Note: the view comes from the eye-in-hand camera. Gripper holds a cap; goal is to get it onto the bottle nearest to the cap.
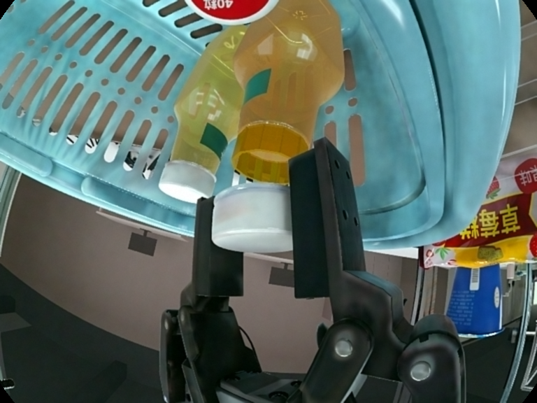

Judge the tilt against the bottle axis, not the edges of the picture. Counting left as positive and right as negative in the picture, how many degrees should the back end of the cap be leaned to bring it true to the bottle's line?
10°
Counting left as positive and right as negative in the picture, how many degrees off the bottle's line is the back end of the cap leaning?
-10°
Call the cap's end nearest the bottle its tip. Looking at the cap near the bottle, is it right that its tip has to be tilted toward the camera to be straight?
Yes
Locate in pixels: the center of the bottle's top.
(267, 169)
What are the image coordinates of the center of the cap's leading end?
(261, 204)
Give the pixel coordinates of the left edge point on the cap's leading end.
(214, 202)
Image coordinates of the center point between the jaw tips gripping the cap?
(261, 178)
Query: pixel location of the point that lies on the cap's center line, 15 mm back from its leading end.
(261, 239)
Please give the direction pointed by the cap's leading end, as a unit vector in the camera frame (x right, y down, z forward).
[-0.01, -0.92, 0.40]
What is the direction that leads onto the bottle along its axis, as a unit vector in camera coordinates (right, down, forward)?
[0.17, -0.94, 0.30]
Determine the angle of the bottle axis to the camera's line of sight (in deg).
64°
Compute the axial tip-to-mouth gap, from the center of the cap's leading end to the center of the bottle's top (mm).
16 mm
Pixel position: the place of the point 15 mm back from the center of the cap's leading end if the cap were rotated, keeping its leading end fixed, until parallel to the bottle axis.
(254, 239)
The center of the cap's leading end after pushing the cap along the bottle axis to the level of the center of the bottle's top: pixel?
(268, 169)
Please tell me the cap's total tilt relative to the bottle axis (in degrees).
12°
